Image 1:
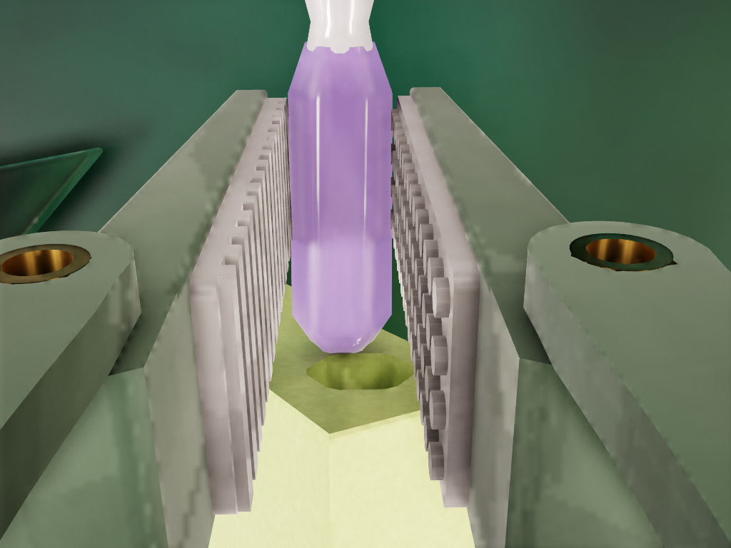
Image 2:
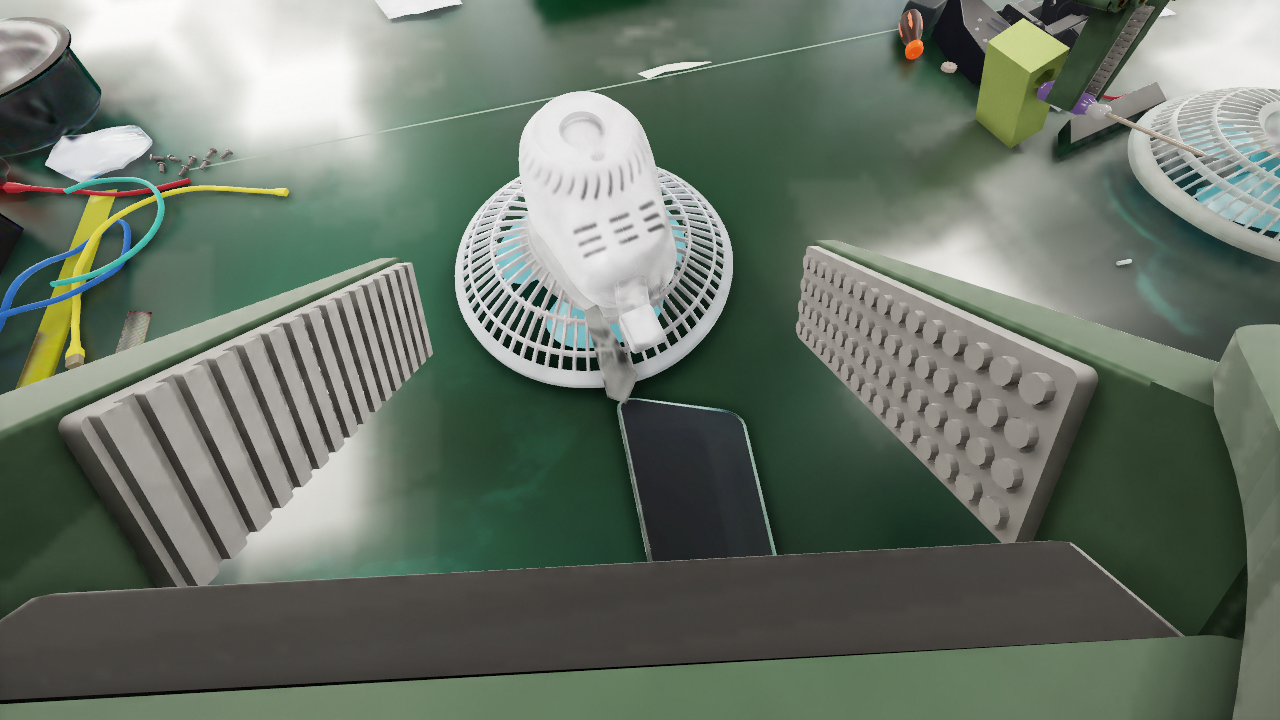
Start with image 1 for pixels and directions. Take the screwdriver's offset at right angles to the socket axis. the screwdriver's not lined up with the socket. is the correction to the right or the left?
to the right
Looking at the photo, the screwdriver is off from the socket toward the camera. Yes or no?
No
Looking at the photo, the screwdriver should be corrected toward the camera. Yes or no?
Yes
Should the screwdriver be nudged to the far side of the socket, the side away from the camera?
No
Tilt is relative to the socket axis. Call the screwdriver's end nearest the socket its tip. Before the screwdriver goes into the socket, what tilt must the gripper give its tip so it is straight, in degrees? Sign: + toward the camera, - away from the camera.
+10°
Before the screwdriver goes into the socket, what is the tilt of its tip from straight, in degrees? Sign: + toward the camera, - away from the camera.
-10°
